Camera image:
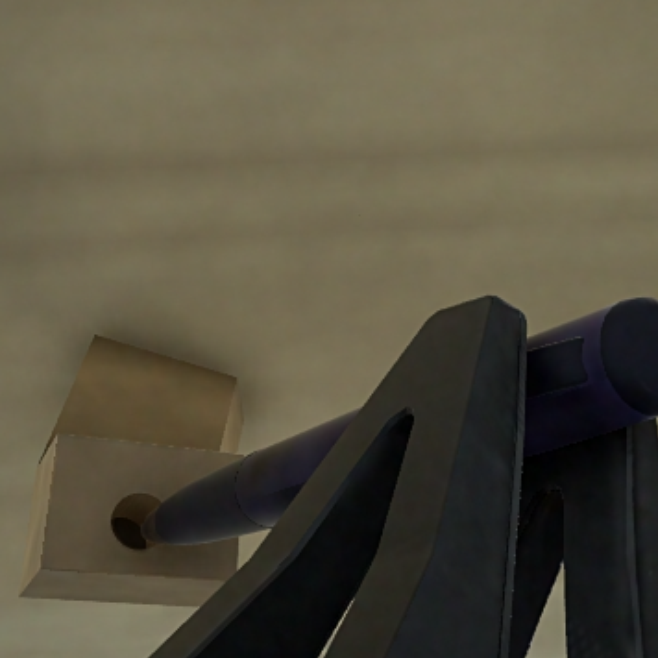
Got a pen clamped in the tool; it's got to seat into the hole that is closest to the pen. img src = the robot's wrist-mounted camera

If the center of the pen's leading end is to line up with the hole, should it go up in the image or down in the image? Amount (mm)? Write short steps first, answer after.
Leading end at (150, 529), hole at (140, 521)
Gap along the axis ≈ 0.4 mm
Pushed straight in, it lands at (149, 530)
Its miss has a component of 7.9 px down in the image
Scale that way ≈ 5.43 px/mm
Offset = 7.9 / 5.43 = 1.5 mm
Final answer: Up, 1.5 mm
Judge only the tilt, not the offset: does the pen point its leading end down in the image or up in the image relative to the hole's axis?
Up
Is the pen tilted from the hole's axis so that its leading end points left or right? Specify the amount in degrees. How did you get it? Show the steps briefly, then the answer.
Leading end at (150, 529)
50 mm back along its center line: (279, 484)
If it were straight, that would be at (232, 444)
The difference has a component of 52.7 px right
At about 6.42 px/mm, that's 52.7 / 6.42 = 8.2 mm
Its rear end leans asin(8.2 / 50) = 9° that way, so its leading end points left
Final answer: Left, 9°
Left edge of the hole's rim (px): (111, 517)
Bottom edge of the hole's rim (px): (136, 549)
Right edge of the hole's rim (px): (168, 525)
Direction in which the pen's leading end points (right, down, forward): [-0.60, 0.32, 0.73]
